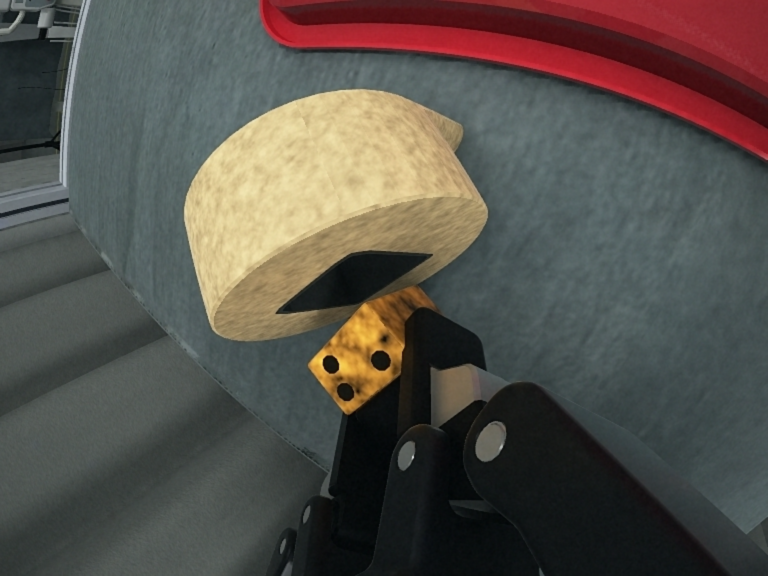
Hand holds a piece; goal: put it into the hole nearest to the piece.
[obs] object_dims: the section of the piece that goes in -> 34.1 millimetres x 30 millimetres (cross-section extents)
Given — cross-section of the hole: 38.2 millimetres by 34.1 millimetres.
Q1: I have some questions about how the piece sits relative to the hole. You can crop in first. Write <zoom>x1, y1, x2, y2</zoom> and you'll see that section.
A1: <zoom>200, 80, 500, 380</zoom>
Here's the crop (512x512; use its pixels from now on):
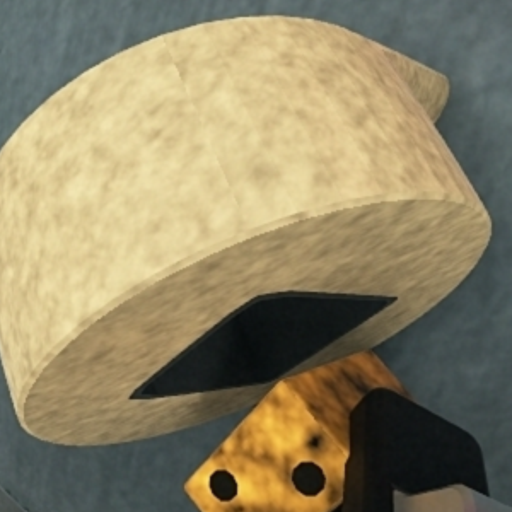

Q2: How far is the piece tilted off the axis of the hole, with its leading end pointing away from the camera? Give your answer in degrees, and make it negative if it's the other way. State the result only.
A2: 1

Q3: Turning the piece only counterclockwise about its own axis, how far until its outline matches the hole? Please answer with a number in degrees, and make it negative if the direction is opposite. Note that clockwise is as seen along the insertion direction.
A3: 3

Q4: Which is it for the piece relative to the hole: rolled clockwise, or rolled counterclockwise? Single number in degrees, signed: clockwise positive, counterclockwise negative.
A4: 3

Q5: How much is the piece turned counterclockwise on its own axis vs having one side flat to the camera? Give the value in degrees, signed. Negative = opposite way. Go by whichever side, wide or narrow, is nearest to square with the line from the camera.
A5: 32

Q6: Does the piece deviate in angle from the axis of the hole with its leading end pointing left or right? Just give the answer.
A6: left

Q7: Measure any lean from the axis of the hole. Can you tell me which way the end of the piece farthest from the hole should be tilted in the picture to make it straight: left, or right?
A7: Left

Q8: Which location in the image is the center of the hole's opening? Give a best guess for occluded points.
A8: [266, 347]

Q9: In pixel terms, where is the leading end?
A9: [280, 413]

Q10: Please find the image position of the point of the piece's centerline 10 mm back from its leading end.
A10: [318, 457]

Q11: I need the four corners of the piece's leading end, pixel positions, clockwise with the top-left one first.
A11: [280, 377], [370, 346], [280, 437], [179, 487]

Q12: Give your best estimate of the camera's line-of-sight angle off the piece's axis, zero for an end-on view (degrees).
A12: 80°

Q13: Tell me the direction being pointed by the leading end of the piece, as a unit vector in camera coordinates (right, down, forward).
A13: [-0.64, -0.74, 0.21]

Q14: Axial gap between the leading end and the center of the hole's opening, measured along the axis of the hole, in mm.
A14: 12.1 mm

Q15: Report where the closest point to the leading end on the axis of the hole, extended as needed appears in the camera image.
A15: [293, 408]

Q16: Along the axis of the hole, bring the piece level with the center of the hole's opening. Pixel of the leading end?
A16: [253, 350]

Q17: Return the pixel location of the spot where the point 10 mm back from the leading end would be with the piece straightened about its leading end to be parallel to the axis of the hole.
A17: [304, 466]
